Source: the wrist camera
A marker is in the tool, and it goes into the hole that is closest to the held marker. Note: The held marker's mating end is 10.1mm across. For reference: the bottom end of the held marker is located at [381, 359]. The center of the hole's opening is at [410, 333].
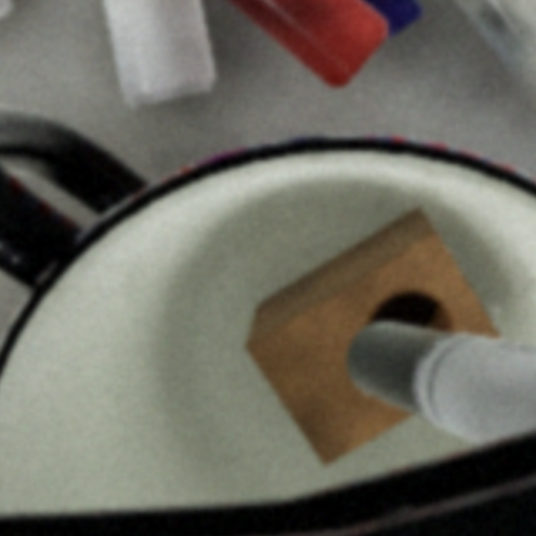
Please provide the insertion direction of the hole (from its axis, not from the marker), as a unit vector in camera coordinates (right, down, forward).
[-0.02, -0.09, 1.00]
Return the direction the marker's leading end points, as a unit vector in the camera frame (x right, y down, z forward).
[-0.29, 0.07, 0.96]
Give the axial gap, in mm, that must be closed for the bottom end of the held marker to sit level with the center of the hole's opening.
Unclear from nearly end-on: about 21 to 39 mm. A look from the side would settle it.
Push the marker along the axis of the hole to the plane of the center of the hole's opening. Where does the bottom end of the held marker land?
[372, 310]
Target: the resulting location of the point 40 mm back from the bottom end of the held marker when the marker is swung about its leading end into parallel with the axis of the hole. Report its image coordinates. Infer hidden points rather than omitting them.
[401, 466]
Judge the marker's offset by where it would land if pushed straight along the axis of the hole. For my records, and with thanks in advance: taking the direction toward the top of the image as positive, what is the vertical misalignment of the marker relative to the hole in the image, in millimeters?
+3.8 mm
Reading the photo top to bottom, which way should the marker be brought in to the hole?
Toward the bottom
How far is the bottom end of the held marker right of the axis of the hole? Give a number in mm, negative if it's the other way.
-6.1
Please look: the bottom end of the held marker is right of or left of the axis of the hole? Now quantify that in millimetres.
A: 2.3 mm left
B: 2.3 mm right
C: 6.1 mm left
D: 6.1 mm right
C
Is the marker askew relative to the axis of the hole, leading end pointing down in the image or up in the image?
down
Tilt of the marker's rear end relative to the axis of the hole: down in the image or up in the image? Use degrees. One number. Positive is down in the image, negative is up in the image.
-9
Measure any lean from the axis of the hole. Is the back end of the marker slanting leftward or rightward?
It slants rightward.
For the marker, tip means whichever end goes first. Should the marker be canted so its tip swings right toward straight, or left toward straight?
Right
